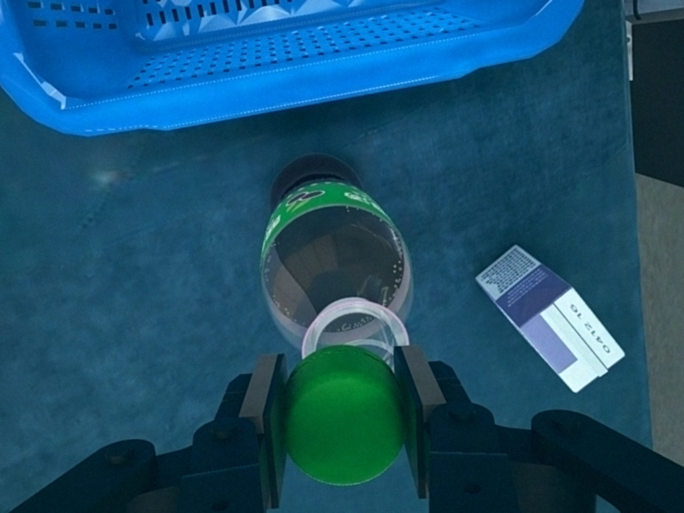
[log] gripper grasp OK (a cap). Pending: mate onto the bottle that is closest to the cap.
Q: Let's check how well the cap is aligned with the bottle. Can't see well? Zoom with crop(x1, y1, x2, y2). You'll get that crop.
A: crop(220, 273, 460, 513)
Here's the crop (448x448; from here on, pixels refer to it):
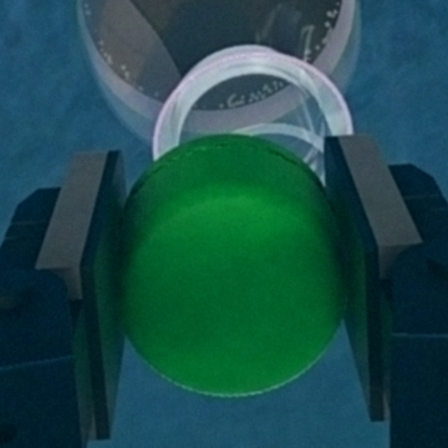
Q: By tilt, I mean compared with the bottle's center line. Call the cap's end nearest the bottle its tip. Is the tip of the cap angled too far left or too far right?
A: Too far right
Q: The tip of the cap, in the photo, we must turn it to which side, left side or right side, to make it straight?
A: left
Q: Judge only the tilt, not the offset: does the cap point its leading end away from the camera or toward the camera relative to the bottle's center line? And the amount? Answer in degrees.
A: Away, 7 degrees
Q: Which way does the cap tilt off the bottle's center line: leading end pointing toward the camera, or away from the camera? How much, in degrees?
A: Away, 7 degrees
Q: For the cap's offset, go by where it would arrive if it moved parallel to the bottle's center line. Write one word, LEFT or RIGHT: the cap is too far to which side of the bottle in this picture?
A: LEFT
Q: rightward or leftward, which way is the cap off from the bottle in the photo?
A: leftward
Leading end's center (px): [228, 235]
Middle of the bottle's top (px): [267, 198]
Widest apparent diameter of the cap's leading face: 217 px
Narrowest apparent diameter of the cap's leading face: 199 px
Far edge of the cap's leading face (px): [248, 331]
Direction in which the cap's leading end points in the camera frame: [-0.03, -0.22, 0.97]
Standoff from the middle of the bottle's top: 9.0 mm
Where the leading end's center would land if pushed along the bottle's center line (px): [222, 201]
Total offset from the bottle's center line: 6.8 mm
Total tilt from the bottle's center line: 7 degrees
